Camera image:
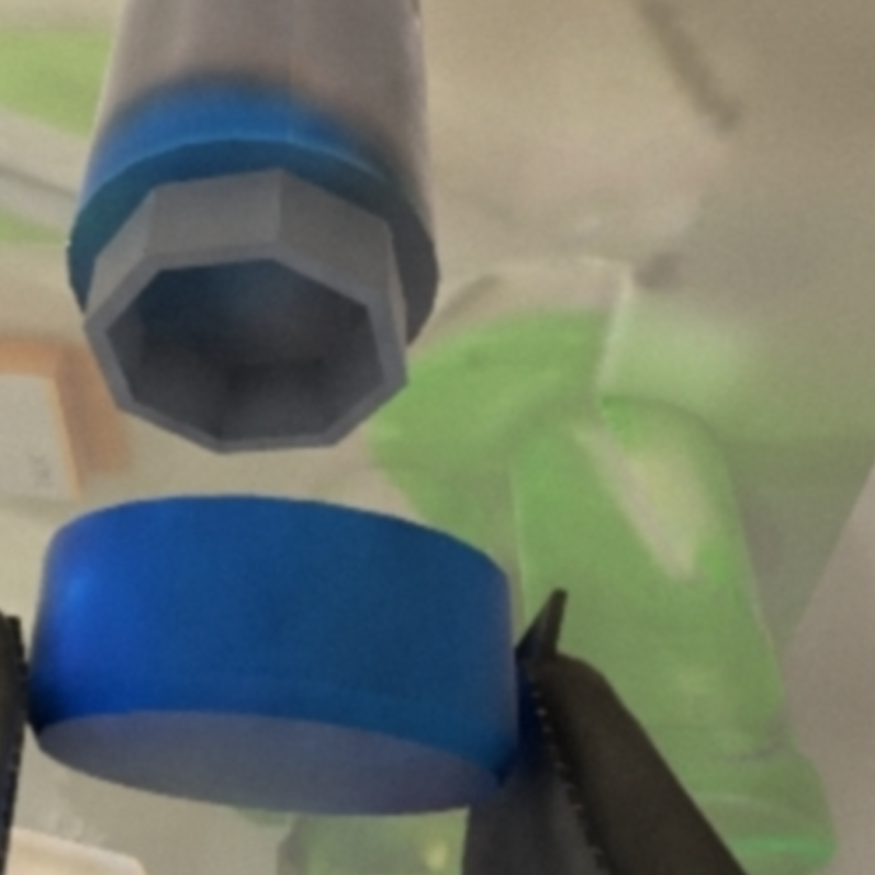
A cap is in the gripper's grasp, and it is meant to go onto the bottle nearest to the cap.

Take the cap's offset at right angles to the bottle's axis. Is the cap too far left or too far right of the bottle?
right

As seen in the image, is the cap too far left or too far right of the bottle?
Too far right

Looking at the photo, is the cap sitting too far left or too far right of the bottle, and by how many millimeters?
Too far right, 2.6 mm

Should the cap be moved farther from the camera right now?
No

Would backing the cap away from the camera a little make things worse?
Yes

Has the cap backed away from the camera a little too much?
Yes

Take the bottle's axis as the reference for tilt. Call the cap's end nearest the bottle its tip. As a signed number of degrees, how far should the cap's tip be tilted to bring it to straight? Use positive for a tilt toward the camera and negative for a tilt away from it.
-14°

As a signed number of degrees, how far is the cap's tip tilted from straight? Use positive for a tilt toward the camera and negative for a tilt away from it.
+14°

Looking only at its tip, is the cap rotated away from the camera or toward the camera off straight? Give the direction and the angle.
Toward the camera, 14°
